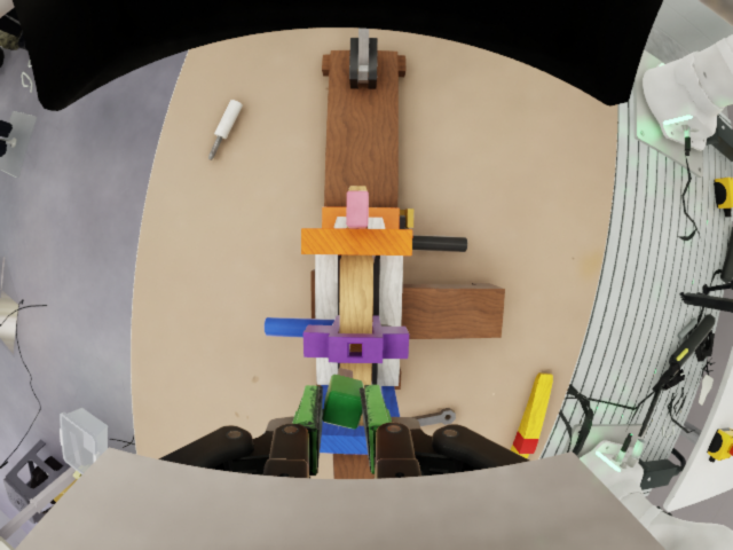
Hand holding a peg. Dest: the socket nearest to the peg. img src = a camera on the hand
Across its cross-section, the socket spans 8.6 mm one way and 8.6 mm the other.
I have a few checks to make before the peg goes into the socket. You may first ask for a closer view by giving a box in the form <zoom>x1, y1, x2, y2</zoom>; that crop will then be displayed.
<zoom>280, 330, 400, 450</zoom>
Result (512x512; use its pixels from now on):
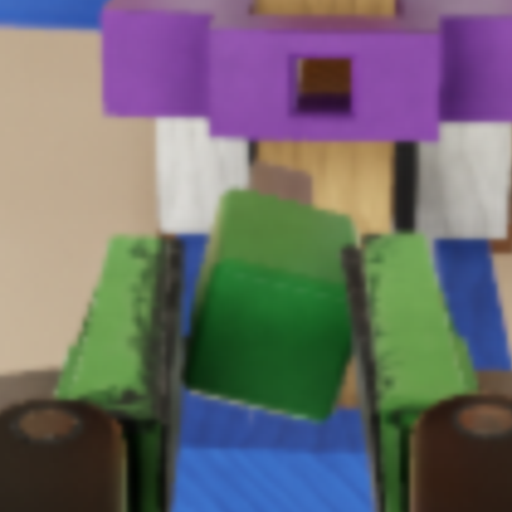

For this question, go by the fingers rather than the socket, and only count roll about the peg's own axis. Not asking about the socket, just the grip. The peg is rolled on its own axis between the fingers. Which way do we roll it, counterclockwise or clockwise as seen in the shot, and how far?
Counterclockwise, 14.2°

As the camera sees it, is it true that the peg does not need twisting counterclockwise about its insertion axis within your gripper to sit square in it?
No

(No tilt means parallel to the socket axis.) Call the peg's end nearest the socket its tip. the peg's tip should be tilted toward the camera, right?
yes

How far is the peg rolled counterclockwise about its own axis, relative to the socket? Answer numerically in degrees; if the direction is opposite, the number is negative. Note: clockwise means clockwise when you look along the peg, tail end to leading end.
-14.7

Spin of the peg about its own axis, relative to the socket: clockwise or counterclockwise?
Clockwise

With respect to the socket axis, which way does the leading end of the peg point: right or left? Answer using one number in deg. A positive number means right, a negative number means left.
-2.7

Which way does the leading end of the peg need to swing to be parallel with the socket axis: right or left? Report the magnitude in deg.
Right, 2.7 degrees

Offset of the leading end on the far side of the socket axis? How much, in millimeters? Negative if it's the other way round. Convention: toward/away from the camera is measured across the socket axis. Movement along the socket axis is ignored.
3.7
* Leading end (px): [275, 182]
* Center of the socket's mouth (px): [323, 86]
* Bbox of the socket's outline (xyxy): [293, 57, 354, 115]
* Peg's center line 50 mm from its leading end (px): [273, 339]
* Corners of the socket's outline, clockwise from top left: [293, 57], [354, 58], [353, 115], [293, 114]
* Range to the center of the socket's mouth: 22.6 cm
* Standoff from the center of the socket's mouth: 32.4 mm
